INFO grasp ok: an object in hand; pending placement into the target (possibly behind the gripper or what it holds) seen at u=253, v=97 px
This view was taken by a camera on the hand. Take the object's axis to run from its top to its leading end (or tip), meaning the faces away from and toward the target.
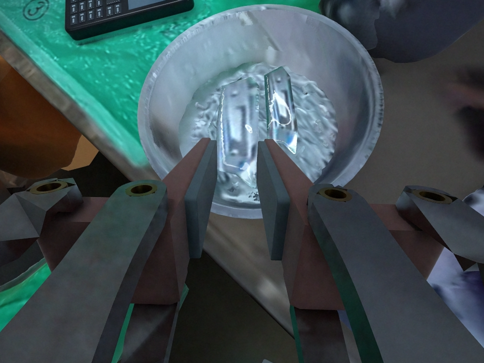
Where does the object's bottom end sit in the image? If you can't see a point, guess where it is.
(237, 128)

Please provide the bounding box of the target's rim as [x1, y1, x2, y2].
[144, 9, 374, 209]

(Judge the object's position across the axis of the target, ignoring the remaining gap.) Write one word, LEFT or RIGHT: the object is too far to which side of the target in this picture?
LEFT

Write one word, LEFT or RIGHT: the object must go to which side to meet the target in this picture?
RIGHT

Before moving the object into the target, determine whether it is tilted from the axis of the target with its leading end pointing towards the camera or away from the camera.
away

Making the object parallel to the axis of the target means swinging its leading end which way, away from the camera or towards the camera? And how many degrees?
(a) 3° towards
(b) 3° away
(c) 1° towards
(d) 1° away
a

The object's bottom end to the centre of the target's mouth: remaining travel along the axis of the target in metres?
0.011 m

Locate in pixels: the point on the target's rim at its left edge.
(143, 109)

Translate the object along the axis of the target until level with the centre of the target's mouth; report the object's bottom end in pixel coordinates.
(239, 138)

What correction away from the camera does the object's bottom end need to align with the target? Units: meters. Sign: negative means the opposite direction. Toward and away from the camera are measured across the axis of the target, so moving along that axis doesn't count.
0.026

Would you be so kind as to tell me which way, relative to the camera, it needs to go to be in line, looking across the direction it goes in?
Away from the camera

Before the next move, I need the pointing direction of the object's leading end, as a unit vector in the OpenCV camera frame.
[-0.01, 0.22, 0.98]

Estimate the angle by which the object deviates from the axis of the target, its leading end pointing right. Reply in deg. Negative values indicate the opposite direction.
-6

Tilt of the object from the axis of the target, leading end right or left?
left

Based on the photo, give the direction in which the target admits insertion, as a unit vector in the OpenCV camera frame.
[0.11, 0.26, 0.96]
